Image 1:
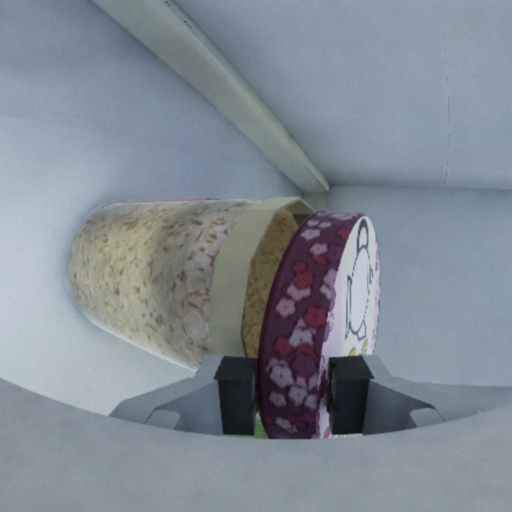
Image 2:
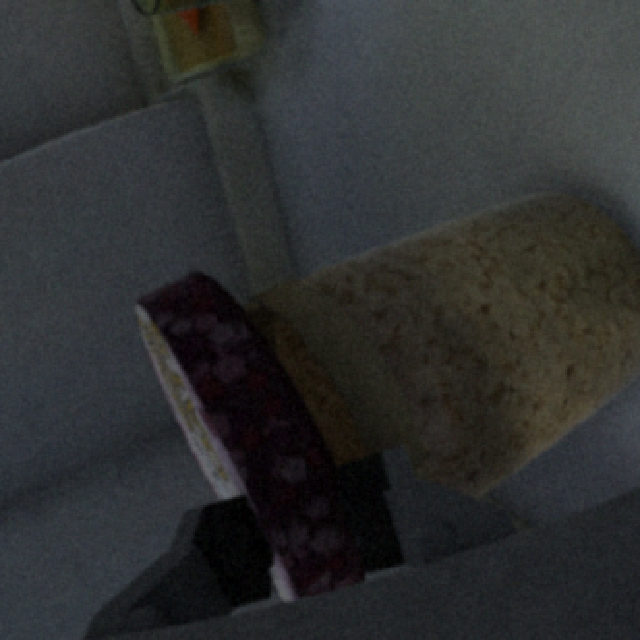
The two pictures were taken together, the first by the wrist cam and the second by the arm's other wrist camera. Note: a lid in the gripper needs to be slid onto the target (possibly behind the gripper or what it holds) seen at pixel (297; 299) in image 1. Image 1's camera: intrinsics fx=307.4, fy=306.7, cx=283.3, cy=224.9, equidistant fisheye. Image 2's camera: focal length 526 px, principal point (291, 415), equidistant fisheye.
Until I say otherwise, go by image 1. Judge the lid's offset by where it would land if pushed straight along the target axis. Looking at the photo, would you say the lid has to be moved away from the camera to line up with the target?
Yes
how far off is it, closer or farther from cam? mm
closer, 6.0 mm
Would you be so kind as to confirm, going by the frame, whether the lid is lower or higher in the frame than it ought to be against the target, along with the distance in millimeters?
Lower, 13.0 mm
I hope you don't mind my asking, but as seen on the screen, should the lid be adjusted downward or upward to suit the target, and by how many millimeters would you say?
Upward, 13.0 mm
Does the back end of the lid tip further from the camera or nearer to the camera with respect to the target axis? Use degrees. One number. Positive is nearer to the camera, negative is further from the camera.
0.7
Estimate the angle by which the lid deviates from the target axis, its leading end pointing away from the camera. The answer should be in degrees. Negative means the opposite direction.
0.7
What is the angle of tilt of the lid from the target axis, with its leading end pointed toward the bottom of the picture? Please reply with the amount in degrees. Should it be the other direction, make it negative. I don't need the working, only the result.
0.5
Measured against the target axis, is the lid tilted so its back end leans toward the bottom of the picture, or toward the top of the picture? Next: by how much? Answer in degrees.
0.5 degrees up
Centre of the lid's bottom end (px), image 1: (318, 332)
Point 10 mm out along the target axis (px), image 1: (318, 302)
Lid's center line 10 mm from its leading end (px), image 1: (340, 335)
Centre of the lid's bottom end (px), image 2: (266, 435)
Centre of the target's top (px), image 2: (304, 435)
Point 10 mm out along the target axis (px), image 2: (277, 449)
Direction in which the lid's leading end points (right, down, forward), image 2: [0.86, -0.45, 0.26]
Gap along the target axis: 14.1 mm
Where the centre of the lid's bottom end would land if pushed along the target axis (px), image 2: (307, 414)
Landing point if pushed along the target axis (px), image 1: (288, 326)
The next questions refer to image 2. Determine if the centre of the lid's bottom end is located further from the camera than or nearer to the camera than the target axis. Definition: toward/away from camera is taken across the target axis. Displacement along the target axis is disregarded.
Nearer
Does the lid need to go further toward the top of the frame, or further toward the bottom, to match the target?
Further toward the bottom
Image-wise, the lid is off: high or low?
High
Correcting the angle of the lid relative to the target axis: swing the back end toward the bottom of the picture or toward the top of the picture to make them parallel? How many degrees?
0.8 degrees up
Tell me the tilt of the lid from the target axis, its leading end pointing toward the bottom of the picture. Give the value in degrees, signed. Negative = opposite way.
-0.8
